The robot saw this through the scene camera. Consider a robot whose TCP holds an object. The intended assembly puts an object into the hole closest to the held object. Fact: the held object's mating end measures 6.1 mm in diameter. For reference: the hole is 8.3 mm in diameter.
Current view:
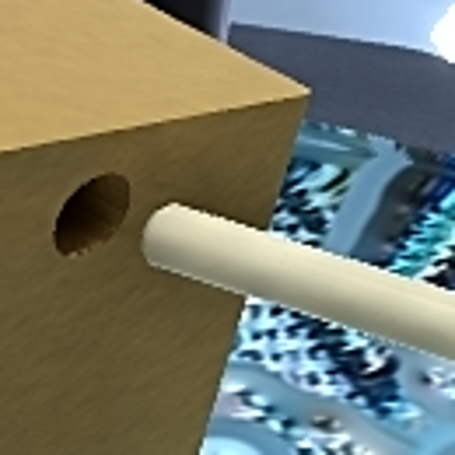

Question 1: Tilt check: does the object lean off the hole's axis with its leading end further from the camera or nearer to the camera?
nearer
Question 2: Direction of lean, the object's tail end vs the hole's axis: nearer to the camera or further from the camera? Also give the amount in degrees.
further, 11 degrees
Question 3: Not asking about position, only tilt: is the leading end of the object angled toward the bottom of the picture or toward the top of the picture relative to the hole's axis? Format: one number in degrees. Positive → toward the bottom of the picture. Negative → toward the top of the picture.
11
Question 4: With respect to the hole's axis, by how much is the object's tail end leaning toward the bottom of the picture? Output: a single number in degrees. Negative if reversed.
-11
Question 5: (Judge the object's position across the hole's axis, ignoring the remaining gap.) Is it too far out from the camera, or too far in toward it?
Too far out from the camera, 4.2 mm.
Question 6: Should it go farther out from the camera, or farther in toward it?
Farther in toward the camera, 4.2 mm.
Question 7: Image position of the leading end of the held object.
[153, 230]
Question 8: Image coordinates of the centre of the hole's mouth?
[93, 215]
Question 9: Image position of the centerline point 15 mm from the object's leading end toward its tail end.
[312, 281]
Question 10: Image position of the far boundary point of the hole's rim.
[118, 228]
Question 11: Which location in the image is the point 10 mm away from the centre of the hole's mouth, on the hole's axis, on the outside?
[184, 266]
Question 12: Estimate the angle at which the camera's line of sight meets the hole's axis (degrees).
56 degrees
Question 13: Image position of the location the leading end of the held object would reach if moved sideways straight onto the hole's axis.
[120, 230]
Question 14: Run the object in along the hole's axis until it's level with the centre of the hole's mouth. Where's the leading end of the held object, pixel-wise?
[127, 216]
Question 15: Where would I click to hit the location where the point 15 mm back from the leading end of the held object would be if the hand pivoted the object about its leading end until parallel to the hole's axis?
[286, 305]
